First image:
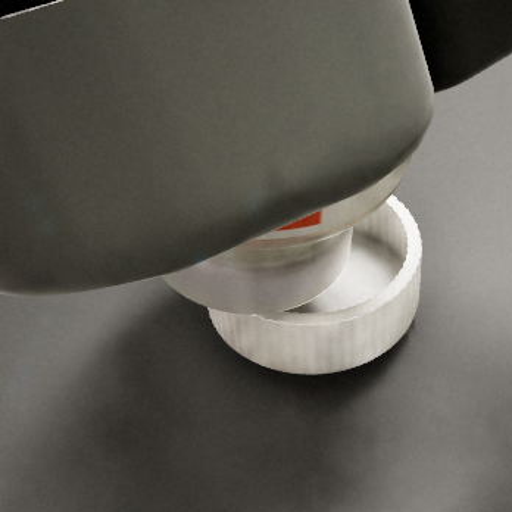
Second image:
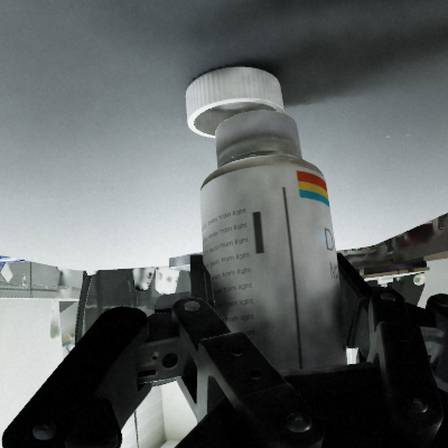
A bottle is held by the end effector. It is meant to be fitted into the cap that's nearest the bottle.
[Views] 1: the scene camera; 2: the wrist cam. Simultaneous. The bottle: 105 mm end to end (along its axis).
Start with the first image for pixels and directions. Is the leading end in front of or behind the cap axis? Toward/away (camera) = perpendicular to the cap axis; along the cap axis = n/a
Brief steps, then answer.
The first image: leading end at [250, 235], cap at [311, 241]
The second image: leading end at [256, 132], cap at [236, 120]
Let g be the gap along the axis, d the offset away from the first image's camera, and s the offset to the right in the first image
s ≈ -10.4 mm
In the first image it looks 1.5 mm out along the axis: 0.72 g + 0.69 d + 0.03 s = 1.5
In the second image it looks 7.8 mm across the axis (right is positive): -0.72 d - 0.7 s = 7.8
Solving: g = 3.2 mm, d = -0.7 mm
Answer: In front

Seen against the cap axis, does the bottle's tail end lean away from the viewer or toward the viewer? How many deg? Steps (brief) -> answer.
If it were straight, the bottle would be seen about 47° from end-on
It's seen about 42° from end-on
Its tail end leans 47 - 42 = 5° toward the viewer, so its leading end points away from the viewer
Answer: Toward, 5°

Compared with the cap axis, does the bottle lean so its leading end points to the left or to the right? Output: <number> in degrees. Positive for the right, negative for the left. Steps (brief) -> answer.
Leading end at [250, 235]
10 mm back along its center line: [250, 194]
If it were straight, that would be at [244, 191]
The difference has a component of 5.7 px to the right
At about 6.14 px/mm, that's 5.7 / 6.14 = 0.9 mm
Its tail end leans asin(0.9 / 10) = 5° that way, so its leading end points to the left
Answer: -5

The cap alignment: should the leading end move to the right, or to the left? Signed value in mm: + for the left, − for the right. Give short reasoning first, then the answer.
Leading end at [250, 235], cap at [311, 241]
Gap along the axis ≈ 3.2 mm
Pushed straight in, it lands at [252, 248]
Its miss has a component of 59.4 px to the left
Scale that way ≈ 5.7 px/mm
Offset = 59.4 / 5.7 = 10.4 mm
Answer: -10.4
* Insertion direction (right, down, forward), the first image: [-0.08, 0.64, 0.77]
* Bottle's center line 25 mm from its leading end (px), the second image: [262, 187]
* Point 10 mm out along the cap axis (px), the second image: [238, 143]
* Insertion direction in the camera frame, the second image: [-0.07, -0.98, 0.21]
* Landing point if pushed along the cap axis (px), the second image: [255, 125]

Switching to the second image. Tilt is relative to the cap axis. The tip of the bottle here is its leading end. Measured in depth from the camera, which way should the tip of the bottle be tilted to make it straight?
Toward the camera
